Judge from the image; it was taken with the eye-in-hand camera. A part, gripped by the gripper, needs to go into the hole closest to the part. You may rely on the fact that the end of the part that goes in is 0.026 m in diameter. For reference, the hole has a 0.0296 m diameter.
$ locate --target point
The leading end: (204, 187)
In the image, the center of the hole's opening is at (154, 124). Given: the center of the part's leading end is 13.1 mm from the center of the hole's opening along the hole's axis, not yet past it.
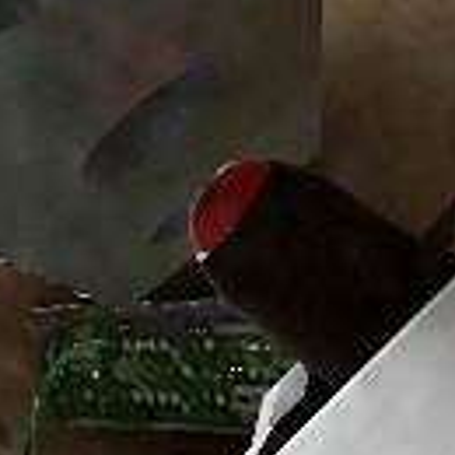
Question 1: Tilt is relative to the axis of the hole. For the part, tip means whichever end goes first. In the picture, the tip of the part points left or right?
left
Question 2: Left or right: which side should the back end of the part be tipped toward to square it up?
Left
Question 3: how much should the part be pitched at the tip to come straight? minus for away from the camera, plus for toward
-18°
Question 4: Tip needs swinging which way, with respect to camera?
Away from the camera.
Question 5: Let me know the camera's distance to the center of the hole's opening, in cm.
18.7 cm
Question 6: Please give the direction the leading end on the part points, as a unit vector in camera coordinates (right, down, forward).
[-0.80, -0.58, -0.17]
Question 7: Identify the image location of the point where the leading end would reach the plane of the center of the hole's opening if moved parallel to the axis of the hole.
(153, 124)
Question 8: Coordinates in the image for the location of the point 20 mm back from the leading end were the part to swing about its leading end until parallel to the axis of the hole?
(285, 285)
